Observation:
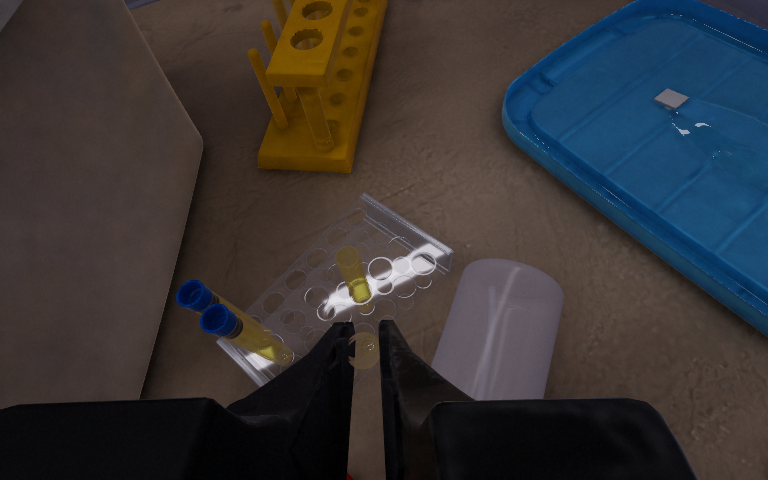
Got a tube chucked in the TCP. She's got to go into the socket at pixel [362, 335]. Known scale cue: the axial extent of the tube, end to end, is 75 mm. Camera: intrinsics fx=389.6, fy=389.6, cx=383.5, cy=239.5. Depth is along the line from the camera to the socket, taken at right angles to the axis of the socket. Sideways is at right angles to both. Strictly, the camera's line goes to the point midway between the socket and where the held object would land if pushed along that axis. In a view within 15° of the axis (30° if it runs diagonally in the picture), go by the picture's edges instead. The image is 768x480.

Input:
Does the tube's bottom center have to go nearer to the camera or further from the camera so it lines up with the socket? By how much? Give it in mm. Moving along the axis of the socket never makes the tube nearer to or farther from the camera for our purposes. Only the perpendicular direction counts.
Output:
10.1 mm further
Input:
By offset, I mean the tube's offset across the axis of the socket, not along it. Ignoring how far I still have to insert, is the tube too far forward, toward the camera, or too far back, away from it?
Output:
It's too far forward.
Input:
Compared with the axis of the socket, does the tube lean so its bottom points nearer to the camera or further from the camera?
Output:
Further
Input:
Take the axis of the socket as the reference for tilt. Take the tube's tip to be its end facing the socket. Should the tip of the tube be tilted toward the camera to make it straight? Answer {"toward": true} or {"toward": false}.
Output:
{"toward": true}
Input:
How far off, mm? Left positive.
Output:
-1.2 mm
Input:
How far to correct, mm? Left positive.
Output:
1.2 mm
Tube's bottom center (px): (370, 345)
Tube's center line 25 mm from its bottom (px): (368, 346)
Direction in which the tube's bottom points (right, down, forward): [0.00, 0.24, 0.97]
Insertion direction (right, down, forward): [0.08, 0.48, 0.87]
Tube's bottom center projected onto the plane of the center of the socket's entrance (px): (372, 350)
